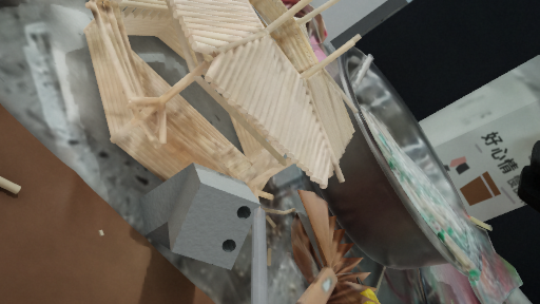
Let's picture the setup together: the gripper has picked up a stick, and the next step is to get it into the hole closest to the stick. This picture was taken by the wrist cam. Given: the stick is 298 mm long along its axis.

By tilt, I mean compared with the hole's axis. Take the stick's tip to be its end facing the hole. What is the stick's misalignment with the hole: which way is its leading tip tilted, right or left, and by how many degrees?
Right, 13 degrees

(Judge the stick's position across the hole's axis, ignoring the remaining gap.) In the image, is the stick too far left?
No

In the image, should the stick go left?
Yes

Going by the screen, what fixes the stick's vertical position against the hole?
Bring it lower

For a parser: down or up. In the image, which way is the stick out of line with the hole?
up

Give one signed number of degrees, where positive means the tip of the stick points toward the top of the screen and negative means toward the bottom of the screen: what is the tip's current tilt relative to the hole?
15

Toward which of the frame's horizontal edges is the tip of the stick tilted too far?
Toward the top edge
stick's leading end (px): (258, 213)
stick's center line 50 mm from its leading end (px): (259, 278)
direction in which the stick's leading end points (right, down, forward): [-0.03, -0.46, 0.89]
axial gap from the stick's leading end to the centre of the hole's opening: 8.3 mm
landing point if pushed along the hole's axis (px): (255, 207)
